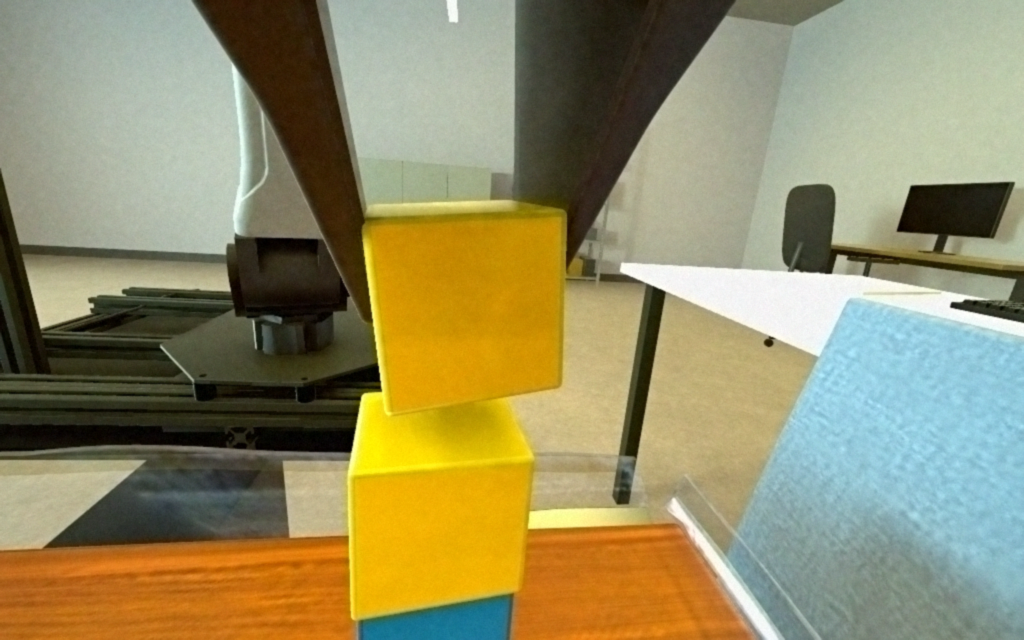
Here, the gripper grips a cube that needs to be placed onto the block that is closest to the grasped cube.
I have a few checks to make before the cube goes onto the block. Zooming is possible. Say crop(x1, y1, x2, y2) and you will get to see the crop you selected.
crop(230, 100, 700, 570)
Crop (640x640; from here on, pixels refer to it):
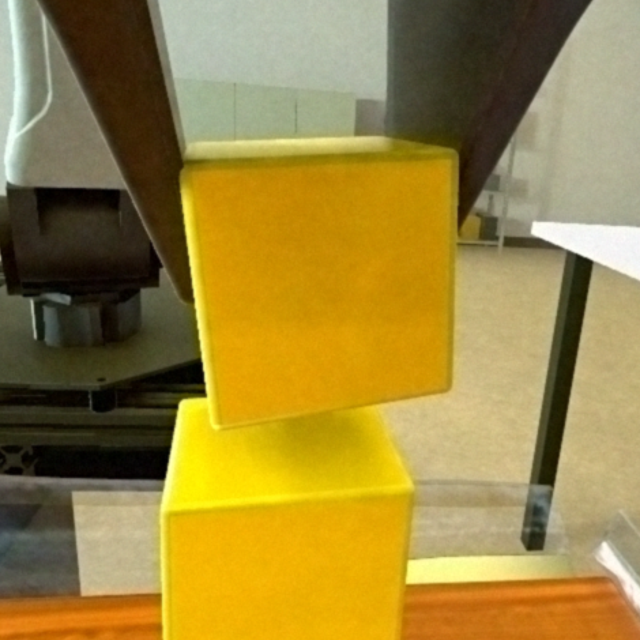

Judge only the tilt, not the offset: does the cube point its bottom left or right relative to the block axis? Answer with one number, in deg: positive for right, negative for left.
+5

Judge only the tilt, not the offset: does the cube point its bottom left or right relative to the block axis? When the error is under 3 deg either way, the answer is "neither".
Right
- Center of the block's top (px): [285, 436]
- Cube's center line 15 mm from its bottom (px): [312, 258]
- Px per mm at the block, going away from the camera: 3.6
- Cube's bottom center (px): [318, 361]

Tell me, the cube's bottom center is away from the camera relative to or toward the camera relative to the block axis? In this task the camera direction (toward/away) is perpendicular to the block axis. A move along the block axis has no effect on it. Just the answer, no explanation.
Away

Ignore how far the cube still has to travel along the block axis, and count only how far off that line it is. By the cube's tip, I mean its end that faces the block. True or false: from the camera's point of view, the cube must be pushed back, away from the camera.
False
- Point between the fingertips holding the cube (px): [318, 283]
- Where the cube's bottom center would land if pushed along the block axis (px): [315, 429]
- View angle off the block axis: 60 deg
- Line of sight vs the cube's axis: 65 deg
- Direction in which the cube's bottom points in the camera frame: [0.02, 0.94, 0.33]

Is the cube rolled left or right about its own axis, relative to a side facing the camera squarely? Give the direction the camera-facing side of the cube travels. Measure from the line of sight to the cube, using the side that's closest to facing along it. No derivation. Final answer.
Right

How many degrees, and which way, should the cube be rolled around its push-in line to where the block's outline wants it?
2° clockwise.

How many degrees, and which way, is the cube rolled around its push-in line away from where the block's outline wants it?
2° counterclockwise.
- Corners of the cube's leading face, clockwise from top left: [211, 335], [387, 313], [456, 395], [211, 435]

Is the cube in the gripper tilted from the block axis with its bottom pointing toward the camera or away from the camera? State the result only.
Away

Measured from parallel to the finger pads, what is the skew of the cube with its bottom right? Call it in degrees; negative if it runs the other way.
0
